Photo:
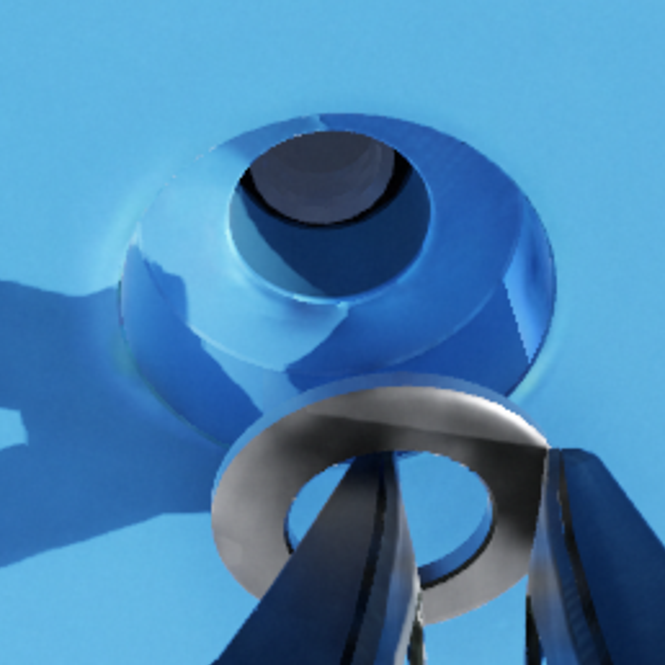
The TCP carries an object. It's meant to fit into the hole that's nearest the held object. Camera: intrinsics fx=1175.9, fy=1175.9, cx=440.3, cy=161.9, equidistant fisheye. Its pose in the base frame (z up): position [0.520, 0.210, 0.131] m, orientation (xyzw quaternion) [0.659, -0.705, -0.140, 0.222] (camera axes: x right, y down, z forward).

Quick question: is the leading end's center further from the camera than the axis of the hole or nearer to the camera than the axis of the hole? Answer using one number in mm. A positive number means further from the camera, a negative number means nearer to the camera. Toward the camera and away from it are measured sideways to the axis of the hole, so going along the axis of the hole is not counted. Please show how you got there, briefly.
Leading end at [387, 504], hole at [338, 311]
Gap along the axis ≈ 16.1 mm
Pushed straight in, it lands at [372, 384]
Its miss has a component of 76.6 px further from the camera
Scale that way ≈ 8.32 px/mm
Offset = 76.6 / 8.32 = 9.2 mm
=> 9.2

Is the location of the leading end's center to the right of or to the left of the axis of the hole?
right

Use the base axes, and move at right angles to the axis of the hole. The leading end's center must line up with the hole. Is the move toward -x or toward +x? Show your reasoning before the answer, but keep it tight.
Move to the right ≈ -2.3 mm, along [0.01, -1.00, 0.00]
Move further from the camera ≈ -9.2 mm, along [-1.00, -0.01, 0.00]
x: -2.3 × 0.01 + -9.2 × -1.0 = 9.2 mm
=> +x

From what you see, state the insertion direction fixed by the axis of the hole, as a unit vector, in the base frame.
[0.00, 0.00, -1.00]

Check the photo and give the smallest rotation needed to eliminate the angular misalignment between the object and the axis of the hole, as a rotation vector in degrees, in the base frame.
[0, -1, 0]
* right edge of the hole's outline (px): [555, 286]
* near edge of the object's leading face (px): [373, 370]
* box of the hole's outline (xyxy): [119, 117, 554, 467]
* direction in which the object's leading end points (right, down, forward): [-0.13, -0.48, 0.87]
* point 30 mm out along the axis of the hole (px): [364, 558]
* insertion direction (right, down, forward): [-0.13, -0.49, 0.86]
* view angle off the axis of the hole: 37°
